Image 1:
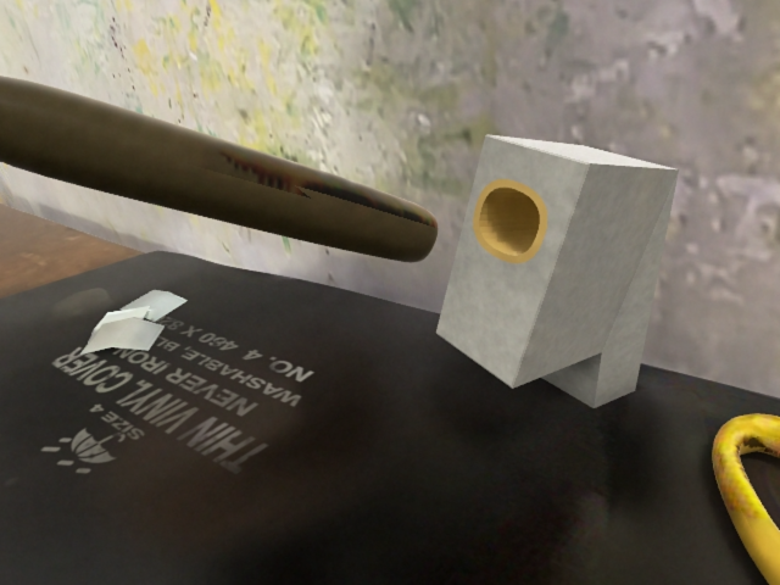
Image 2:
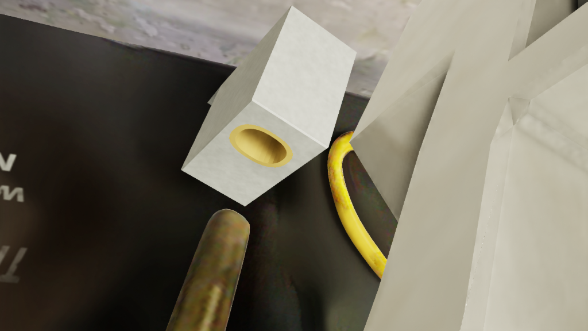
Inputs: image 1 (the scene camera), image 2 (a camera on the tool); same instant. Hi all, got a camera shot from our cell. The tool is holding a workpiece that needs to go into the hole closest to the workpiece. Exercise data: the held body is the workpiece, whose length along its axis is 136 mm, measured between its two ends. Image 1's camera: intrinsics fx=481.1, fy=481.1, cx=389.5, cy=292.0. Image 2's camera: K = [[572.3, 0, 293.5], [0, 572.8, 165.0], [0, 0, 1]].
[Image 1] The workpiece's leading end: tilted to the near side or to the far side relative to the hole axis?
far side
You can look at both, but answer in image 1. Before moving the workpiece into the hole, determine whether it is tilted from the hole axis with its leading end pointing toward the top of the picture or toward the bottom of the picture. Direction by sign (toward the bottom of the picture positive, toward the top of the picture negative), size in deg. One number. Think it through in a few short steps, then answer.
Leading end at (421, 235)
50 mm back along its center line: (151, 159)
If it were straight, that would be at (143, 256)
The difference has a component of 95.4 px toward the top of the picture
At about 7.87 px/mm, that's 95.4 / 7.87 = 12.1 mm
Its tail end leans asin(12.1 / 50) = 14° that way, so its leading end points toward the bottom of the picture
Answer: 14
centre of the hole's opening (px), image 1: (507, 221)
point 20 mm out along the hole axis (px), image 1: (446, 224)
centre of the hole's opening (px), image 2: (260, 146)
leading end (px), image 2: (231, 219)
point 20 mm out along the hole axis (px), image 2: (240, 198)
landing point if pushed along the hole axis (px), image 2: (258, 149)
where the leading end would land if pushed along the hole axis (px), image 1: (506, 229)
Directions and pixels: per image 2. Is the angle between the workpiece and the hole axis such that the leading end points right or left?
left
